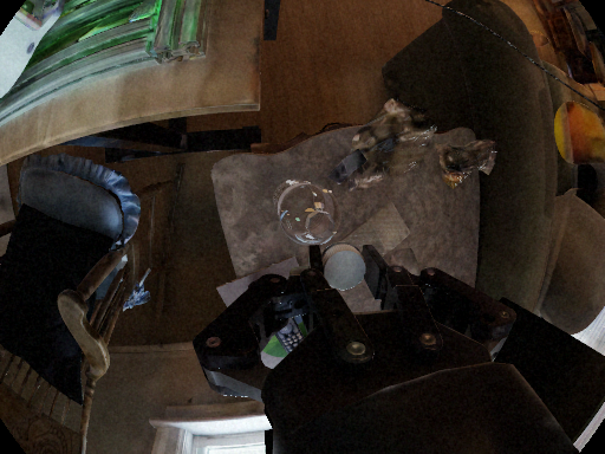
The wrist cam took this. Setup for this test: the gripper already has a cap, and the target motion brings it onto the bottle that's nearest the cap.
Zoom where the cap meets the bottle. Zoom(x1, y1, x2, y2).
zoom(260, 170, 390, 300)
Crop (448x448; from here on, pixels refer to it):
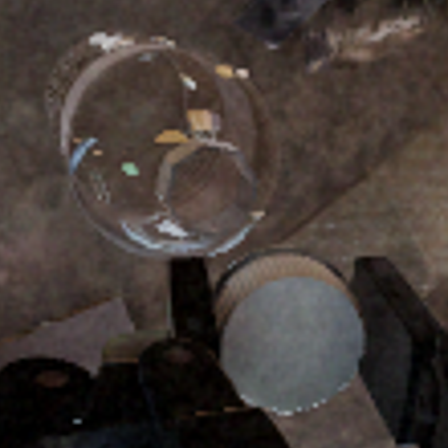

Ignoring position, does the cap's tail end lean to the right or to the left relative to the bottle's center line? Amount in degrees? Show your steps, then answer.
Leading end at [279, 318]
10 mm back along its center line: [288, 335]
If it were straight, that would be at [295, 337]
The difference has a component of 7.2 px to the left
At about 4.98 px/mm, that's 7.2 / 4.98 = 1.4 mm
Its tail end leans asin(1.4 / 10) = 8° that way, so its leading end points to the right
Final answer: Left, 8°

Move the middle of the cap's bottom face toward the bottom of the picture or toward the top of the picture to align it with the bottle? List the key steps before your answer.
Leading end at [279, 318], bottle at [212, 192]
Gap along the axis ≈ 47.6 mm
Pushed straight on, it lands at [221, 249]
Its miss has a component of 58.2 px toward the bottom of the picture
Scale that way ≈ 3.86 px/mm
Offset = 58.2 / 3.86 = 15.1 mm
Final answer: Up

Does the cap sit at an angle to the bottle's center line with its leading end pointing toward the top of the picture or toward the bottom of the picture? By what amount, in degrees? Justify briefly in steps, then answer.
Leading end at [279, 318]
10 mm back along its center line: [288, 335]
If it were straight, that would be at [295, 337]
The difference has a component of 2.3 px toward the top of the picture
At about 4.83 px/mm, that's 2.3 / 4.83 = 0.5 mm
Its tail end leans asin(0.5 / 10) = 3° that way, so its leading end points toward the bottom of the picture
Final answer: Down, 3°
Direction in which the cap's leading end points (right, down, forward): [-0.02, -0.19, 0.98]
